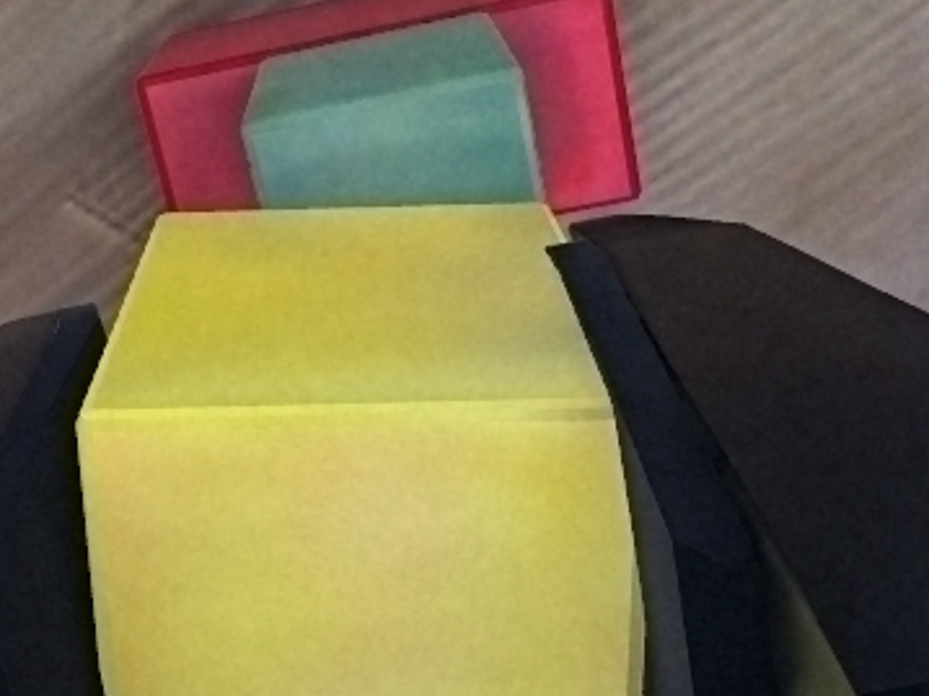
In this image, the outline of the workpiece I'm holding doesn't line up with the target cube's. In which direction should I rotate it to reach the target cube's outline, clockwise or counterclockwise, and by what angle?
Counterclockwise, 11°.

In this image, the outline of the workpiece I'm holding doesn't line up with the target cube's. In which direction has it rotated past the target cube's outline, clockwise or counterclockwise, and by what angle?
Clockwise, 11°.

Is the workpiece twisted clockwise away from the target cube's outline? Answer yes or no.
Yes

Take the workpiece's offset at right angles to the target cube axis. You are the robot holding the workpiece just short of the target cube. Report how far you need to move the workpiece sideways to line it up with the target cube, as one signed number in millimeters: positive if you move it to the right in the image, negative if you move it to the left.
+5.4 mm

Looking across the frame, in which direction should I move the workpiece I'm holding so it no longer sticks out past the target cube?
To the right.

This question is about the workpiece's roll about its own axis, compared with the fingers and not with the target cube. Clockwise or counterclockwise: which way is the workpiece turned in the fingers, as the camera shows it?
clockwise

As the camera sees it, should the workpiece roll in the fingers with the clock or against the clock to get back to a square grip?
against the clock
